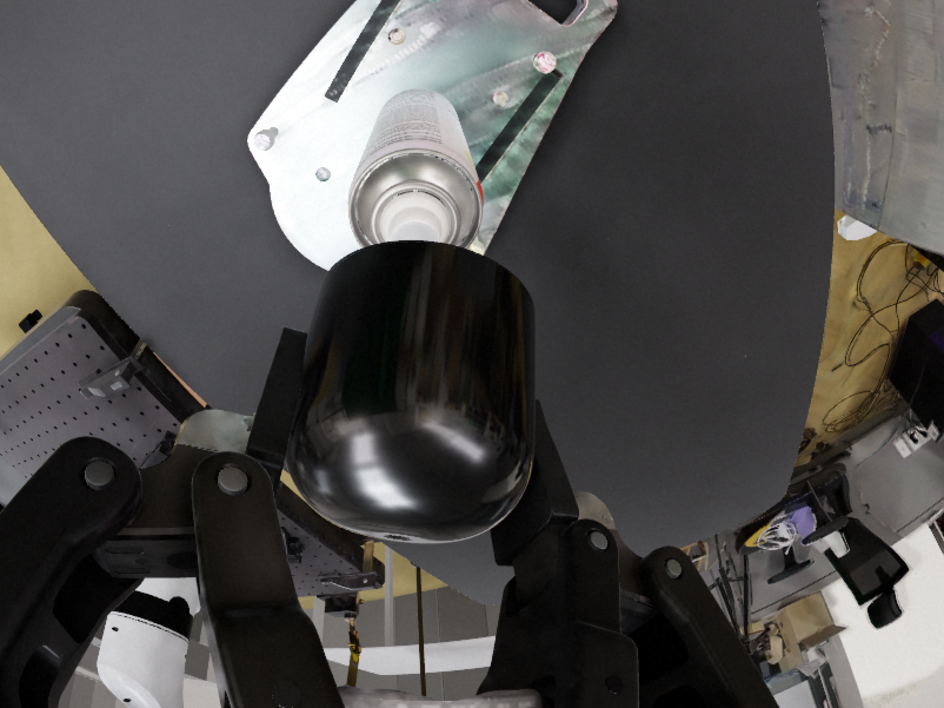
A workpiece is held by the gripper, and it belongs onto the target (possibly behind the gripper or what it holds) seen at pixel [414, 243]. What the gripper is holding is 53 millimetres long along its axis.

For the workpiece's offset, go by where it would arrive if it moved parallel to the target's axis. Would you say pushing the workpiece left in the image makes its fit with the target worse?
No

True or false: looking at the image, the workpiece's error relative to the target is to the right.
True

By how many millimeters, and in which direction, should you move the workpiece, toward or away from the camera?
3.6 mm away from the camera

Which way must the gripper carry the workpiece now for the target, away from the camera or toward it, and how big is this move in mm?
Away from the camera, 3.6 mm.

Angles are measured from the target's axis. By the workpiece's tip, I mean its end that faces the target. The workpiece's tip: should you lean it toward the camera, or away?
away

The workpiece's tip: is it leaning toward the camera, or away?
toward

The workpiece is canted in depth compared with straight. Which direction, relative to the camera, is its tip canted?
Toward the camera

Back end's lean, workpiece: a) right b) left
b

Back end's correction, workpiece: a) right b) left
a

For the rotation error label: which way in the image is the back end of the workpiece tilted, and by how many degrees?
Left, 8°
